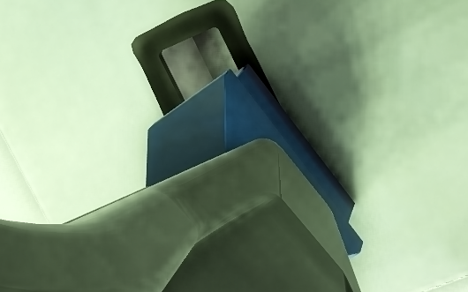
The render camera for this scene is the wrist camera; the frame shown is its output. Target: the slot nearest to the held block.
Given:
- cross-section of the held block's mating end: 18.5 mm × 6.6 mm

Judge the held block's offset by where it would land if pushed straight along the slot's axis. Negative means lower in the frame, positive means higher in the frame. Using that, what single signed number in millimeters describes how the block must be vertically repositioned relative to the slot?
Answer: +2.6 mm

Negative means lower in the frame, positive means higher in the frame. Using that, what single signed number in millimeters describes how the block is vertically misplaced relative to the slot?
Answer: -2.6 mm

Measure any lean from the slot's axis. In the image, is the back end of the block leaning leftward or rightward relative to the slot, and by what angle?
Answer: Rightward, 4°

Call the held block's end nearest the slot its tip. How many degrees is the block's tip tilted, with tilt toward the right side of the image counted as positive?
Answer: -4°

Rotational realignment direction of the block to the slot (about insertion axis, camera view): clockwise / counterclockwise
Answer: clockwise

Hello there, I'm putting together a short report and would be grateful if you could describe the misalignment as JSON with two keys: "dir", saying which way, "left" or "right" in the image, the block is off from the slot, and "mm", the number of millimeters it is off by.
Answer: {"dir": "right", "mm": 5.6}

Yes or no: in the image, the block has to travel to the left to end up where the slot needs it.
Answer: Yes
